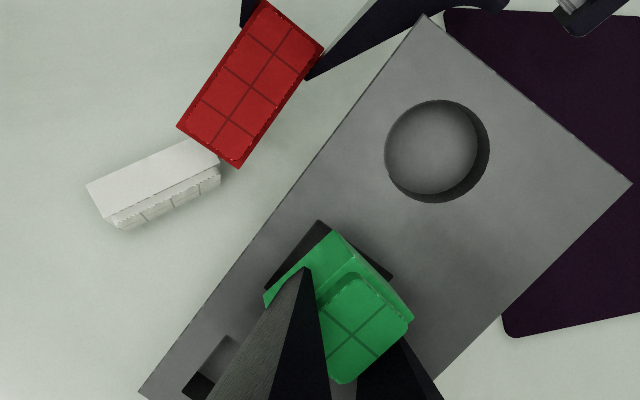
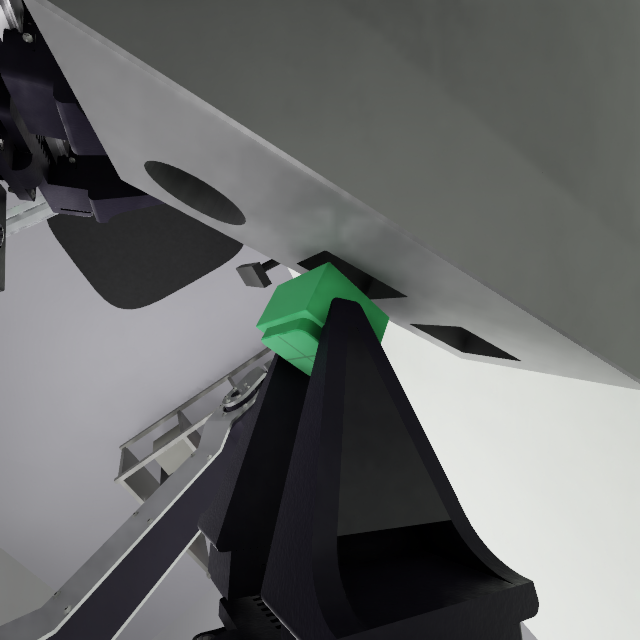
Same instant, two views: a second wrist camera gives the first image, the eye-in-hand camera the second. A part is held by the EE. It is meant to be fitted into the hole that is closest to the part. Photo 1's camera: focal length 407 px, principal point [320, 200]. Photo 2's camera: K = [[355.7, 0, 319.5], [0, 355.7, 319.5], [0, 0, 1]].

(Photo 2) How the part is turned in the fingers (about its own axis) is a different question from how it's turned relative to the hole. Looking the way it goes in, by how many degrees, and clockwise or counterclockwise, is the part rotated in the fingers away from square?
It's rotated 10° clockwise away from square.
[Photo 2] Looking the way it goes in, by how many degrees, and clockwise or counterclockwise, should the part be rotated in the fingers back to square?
It should be rotated 10° counterclockwise back to square.
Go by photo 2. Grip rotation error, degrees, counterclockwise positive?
-10°
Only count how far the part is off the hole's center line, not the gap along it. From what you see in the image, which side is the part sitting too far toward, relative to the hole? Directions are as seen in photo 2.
The left
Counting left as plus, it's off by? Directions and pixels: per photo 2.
2 mm
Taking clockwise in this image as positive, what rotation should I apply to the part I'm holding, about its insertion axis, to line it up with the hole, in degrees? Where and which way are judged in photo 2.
-11°
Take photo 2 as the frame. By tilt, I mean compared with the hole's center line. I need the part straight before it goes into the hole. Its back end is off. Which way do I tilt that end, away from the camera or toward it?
Away from the camera.
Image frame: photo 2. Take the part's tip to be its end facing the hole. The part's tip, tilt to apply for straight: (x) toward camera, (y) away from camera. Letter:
x
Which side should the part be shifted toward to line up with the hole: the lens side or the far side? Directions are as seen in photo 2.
the far side
